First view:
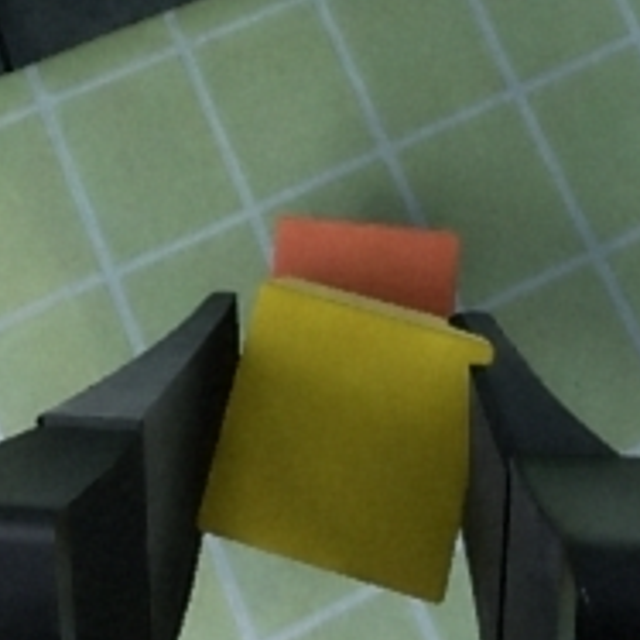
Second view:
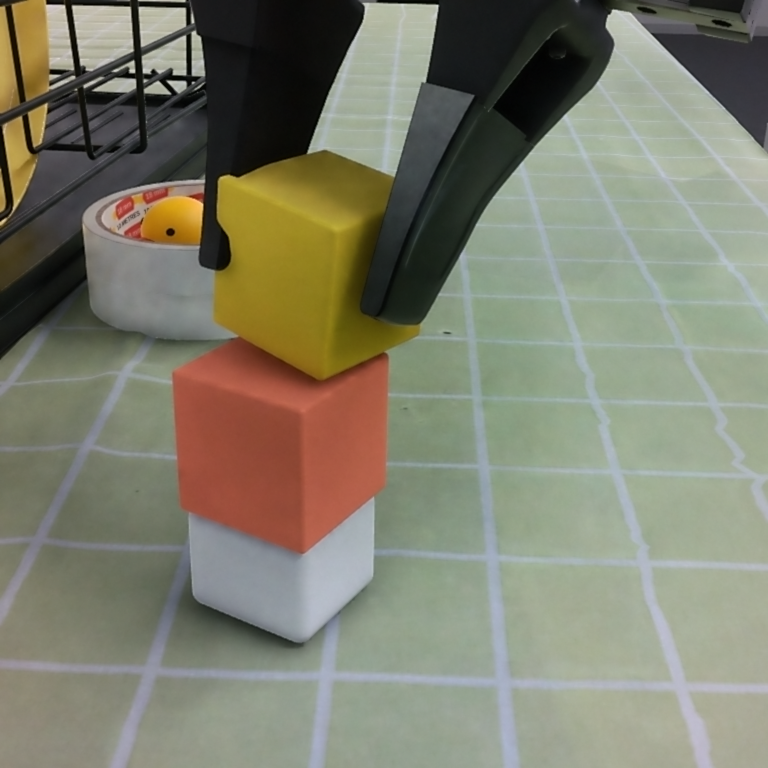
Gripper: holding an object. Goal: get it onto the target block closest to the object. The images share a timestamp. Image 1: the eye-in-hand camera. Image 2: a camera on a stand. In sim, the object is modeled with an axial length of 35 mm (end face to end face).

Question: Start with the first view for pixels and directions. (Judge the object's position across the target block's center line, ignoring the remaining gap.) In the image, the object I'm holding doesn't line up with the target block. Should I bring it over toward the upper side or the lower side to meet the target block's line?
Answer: upper

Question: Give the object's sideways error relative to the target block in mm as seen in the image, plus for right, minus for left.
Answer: -2 mm

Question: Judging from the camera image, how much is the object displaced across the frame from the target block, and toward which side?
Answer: 2 mm toward the left

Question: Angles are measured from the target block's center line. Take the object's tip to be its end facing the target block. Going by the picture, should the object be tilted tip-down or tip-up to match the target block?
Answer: tip-up

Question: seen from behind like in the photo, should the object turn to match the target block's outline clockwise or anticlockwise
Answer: anticlockwise

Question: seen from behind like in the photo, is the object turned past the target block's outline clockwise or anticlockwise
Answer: clockwise

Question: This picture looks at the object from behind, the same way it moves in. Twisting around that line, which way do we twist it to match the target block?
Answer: Counterclockwise.

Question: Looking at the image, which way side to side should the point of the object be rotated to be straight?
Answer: Left

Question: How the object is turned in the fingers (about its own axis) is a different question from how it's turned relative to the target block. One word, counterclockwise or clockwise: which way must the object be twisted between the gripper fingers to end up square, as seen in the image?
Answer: counterclockwise

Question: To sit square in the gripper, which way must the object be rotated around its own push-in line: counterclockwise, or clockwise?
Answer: It must be rotated counterclockwise, by 12.3 degrees.
